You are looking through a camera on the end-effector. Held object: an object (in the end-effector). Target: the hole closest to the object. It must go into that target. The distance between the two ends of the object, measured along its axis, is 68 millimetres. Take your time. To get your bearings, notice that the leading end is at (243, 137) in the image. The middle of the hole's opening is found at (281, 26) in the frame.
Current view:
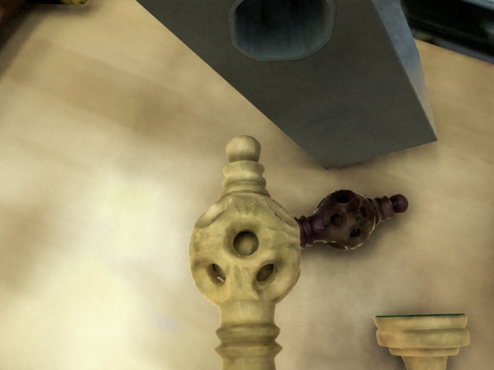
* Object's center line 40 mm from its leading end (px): (249, 331)
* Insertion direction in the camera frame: [-0.02, -0.92, 0.39]
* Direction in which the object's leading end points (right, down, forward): [-0.03, -0.92, 0.39]
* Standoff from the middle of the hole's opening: 29 mm
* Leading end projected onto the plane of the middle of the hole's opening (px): (241, 33)
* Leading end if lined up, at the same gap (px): (288, 131)

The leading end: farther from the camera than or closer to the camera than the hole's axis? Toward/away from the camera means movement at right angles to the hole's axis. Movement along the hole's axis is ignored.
Farther

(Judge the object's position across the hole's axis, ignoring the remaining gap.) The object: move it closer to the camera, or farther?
Closer
